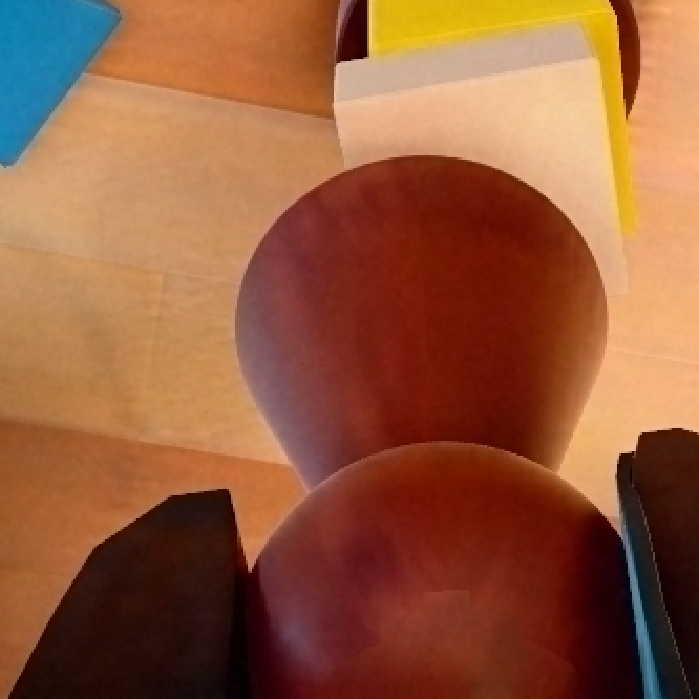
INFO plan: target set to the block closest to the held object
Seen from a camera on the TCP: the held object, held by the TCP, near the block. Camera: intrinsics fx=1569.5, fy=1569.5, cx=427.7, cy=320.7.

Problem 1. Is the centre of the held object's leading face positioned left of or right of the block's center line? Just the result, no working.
Left

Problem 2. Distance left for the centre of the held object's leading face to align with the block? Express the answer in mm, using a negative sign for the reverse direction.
-8

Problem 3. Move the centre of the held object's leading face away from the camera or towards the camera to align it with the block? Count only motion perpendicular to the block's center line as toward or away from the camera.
Towards

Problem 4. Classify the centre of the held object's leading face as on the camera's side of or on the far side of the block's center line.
Far side

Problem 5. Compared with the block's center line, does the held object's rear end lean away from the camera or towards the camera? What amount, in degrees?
Towards, 1°
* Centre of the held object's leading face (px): (421, 325)
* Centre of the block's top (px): (486, 203)
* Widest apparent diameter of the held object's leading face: 370 px
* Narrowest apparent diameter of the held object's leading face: 330 px
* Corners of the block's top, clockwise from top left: (329, 103), (600, 54), (631, 297), (380, 340)
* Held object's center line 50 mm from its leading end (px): (446, 612)
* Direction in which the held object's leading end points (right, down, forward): [-0.04, -0.44, 0.89]
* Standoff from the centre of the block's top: 9 mm
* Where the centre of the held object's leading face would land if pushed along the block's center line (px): (419, 289)
